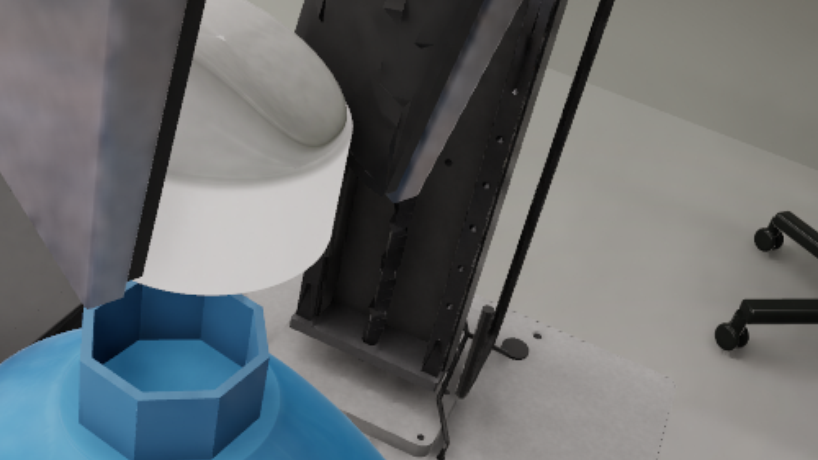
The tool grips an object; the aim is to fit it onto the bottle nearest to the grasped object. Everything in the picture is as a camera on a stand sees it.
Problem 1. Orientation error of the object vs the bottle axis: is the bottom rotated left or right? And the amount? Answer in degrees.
Right, 1 degree

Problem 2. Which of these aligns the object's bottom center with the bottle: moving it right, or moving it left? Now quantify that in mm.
Left, 2.4 mm

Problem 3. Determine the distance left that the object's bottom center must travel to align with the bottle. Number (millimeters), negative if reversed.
+2.4

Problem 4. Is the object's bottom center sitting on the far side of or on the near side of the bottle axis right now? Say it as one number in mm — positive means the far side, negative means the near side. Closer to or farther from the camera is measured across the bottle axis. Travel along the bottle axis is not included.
-1.9

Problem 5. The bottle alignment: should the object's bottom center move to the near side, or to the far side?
Far side

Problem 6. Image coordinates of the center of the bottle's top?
(176, 332)

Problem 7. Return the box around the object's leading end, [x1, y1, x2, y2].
[71, 145, 332, 295]

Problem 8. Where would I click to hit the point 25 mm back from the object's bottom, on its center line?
(221, 31)

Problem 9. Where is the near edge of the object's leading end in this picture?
(200, 295)

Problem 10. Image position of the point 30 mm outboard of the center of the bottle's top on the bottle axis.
(192, 154)

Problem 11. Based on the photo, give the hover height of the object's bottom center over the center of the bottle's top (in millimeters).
22.8 mm

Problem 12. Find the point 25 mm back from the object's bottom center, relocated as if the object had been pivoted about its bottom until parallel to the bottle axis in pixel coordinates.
(225, 34)

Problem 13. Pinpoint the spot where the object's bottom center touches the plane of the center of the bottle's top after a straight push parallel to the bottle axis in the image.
(193, 343)
